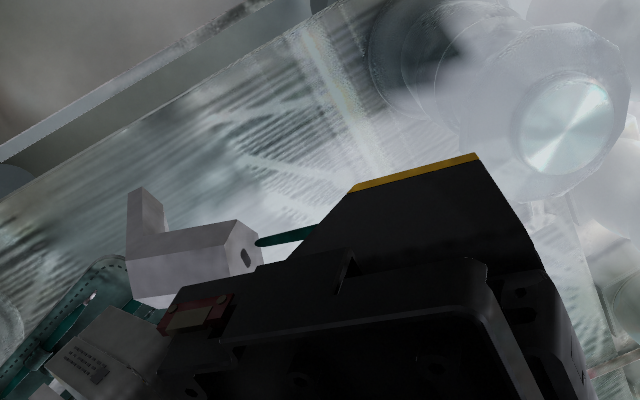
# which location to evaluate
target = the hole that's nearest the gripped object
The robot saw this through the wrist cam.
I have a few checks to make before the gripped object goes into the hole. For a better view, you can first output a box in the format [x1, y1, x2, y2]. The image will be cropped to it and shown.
[200, 190, 320, 310]
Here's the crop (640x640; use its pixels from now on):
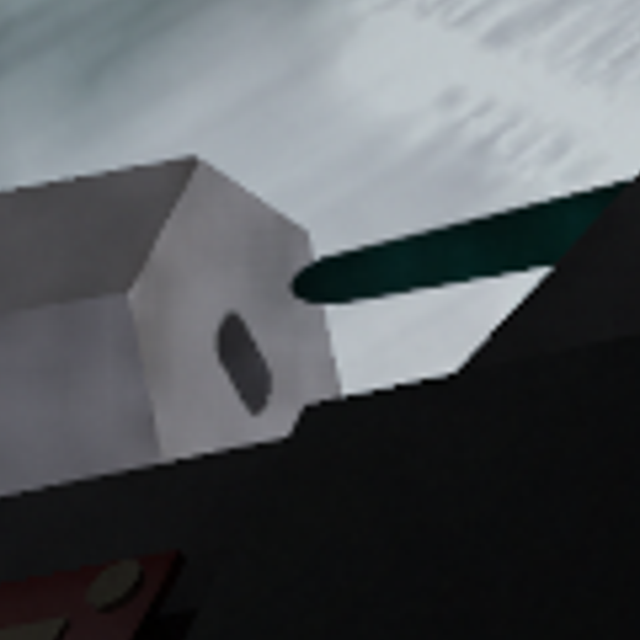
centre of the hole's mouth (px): (244, 364)
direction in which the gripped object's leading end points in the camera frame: [-0.82, 0.21, 0.53]
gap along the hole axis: 1.0 mm
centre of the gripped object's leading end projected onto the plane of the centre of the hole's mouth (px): (286, 290)
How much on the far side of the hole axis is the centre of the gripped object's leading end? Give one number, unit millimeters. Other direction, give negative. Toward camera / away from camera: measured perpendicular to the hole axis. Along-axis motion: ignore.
+6.9
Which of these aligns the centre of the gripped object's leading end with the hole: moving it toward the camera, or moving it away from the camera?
toward
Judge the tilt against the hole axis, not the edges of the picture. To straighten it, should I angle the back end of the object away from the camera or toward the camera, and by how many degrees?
Away from the camera, 9 degrees
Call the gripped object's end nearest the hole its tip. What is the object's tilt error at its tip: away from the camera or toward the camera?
The tip is off by 9° away from the camera.
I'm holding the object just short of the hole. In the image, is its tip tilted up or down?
Down
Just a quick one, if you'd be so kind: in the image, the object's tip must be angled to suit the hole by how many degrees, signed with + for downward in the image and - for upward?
-2°
